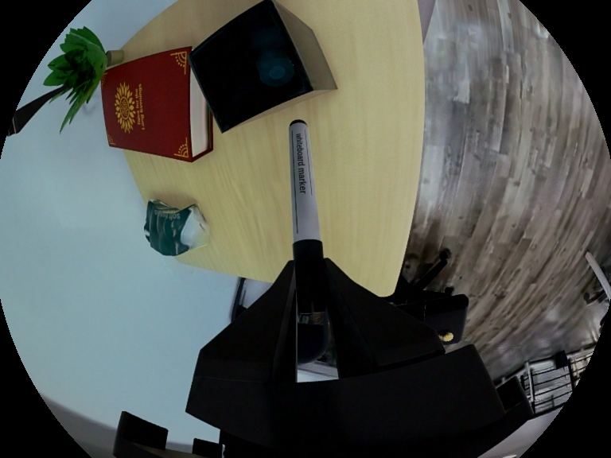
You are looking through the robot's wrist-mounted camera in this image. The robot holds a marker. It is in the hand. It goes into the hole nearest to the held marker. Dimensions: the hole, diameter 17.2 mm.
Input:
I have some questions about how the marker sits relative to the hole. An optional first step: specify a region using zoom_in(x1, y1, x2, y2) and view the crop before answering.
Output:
zoom_in(220, 40, 360, 180)
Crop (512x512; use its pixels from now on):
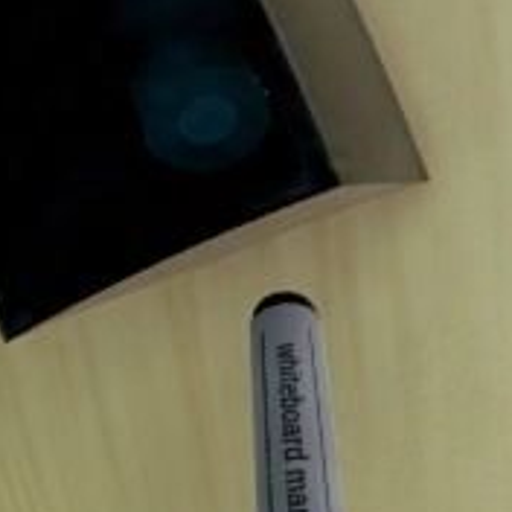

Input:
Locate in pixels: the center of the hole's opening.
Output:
[207, 120]

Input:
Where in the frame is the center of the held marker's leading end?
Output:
[284, 313]

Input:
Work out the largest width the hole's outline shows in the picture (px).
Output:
59 px

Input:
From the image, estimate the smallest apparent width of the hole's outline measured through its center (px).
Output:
47 px

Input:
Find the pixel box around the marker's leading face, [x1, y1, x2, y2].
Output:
[252, 288, 317, 336]

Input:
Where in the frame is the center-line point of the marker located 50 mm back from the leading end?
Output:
[297, 478]

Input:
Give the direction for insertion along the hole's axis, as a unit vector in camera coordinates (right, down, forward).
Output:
[-0.27, -0.91, 0.32]

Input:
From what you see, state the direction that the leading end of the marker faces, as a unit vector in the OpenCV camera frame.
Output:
[-0.07, -0.91, 0.40]

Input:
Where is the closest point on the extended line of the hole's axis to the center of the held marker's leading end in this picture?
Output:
[281, 293]

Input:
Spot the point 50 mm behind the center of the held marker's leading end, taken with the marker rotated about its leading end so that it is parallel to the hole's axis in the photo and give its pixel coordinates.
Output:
[350, 481]

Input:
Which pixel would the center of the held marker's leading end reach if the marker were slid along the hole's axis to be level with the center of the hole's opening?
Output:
[211, 137]

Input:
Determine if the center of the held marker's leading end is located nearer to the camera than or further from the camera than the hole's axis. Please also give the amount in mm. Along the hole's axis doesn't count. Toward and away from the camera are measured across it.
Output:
Further, 6.4 mm

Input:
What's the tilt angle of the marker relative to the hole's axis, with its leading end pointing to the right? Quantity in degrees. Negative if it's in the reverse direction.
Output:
10

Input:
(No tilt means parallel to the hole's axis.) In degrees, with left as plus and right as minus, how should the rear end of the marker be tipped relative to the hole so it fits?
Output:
-10°

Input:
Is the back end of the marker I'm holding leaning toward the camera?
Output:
Yes.

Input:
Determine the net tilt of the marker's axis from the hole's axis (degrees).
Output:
12 deg
